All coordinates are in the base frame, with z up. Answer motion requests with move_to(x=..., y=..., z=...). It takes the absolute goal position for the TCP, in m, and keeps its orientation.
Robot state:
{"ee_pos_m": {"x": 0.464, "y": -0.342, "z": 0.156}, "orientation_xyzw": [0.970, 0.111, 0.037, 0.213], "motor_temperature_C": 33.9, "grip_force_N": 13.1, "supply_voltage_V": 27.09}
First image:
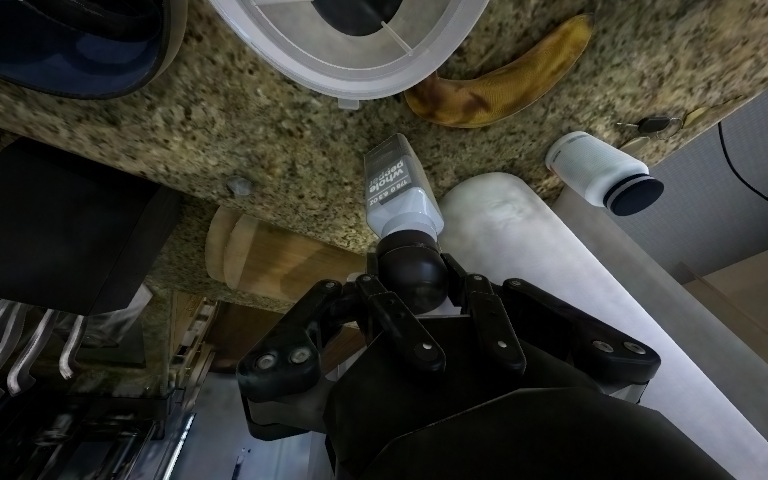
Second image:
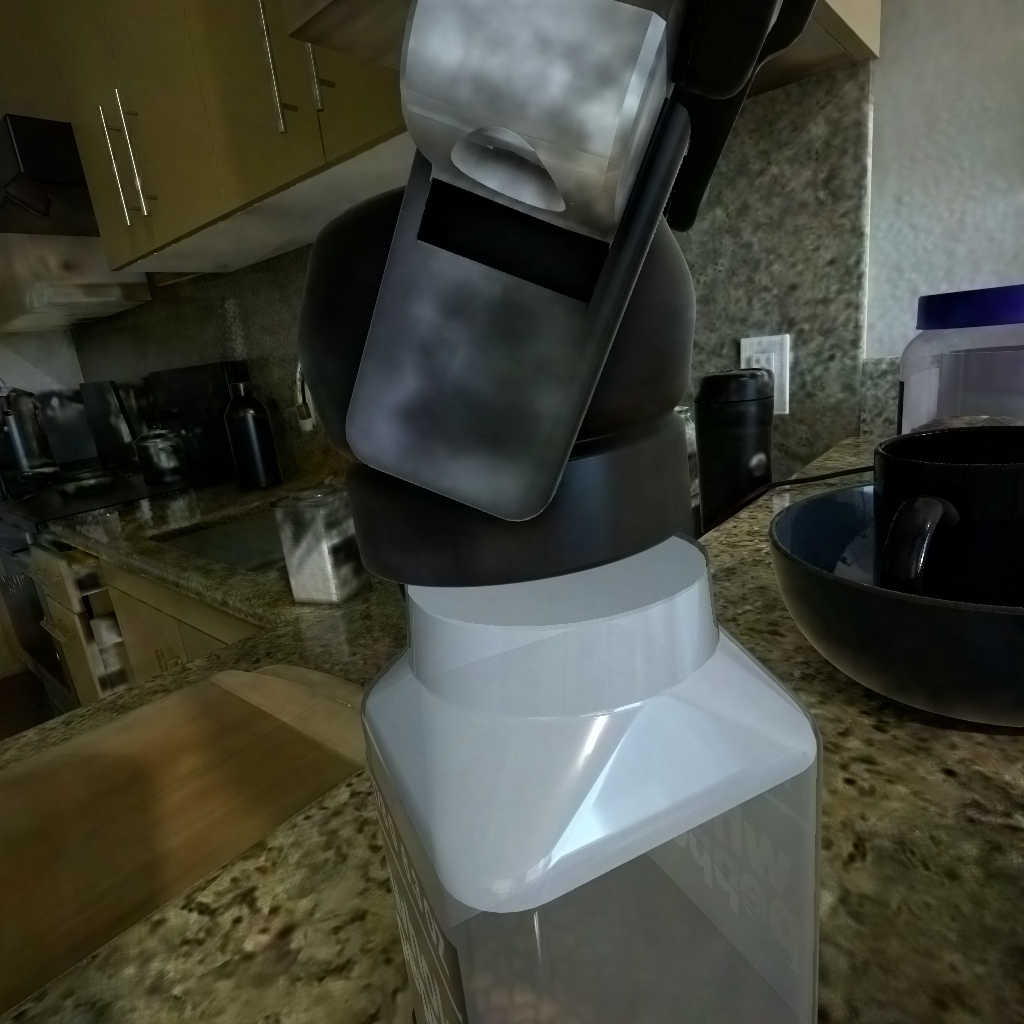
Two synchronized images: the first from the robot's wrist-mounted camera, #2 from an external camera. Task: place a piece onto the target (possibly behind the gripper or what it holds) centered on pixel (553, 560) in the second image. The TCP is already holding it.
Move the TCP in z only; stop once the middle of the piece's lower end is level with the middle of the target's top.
move_to(x=0.464, y=-0.342, z=0.152)
